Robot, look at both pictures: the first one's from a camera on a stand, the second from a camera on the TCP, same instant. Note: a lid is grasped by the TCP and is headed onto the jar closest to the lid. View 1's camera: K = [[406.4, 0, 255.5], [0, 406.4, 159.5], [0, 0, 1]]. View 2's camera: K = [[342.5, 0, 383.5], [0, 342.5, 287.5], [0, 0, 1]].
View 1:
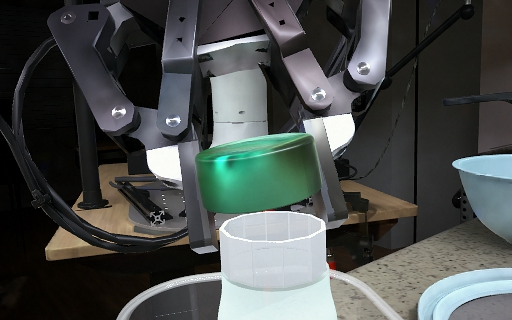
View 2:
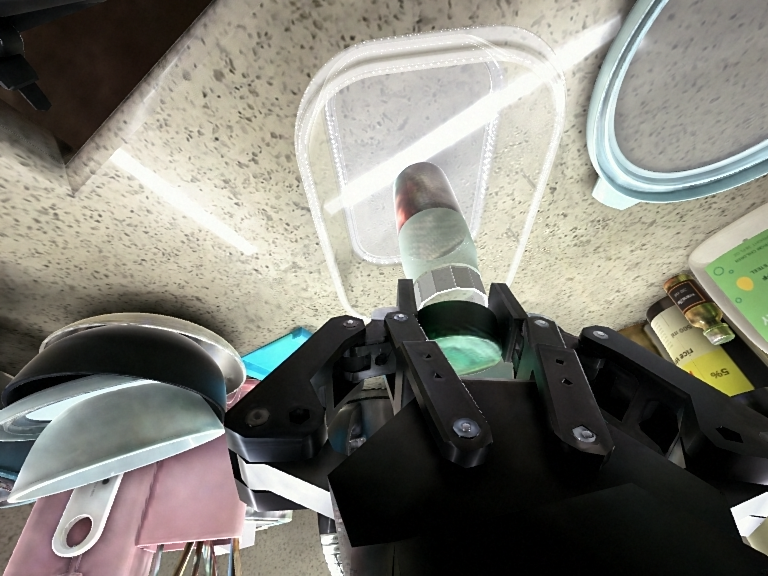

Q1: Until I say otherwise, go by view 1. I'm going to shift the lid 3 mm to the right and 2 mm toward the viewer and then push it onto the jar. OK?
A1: No. Tilt the lid's rear end 8 degrees to the right, pivoting on its leading end. Then make that move, and guide it straight on.
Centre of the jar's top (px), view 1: (272, 225)
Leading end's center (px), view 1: (262, 193)
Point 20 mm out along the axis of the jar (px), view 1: (270, 166)
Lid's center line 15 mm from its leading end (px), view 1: (254, 151)
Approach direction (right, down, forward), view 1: [0.04, 0.99, 0.13]
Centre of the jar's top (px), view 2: (452, 310)
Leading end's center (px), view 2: (451, 325)
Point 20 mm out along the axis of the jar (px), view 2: (461, 345)
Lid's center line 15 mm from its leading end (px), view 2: (454, 353)
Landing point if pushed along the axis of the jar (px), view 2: (447, 307)
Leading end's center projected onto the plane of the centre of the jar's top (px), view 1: (263, 223)
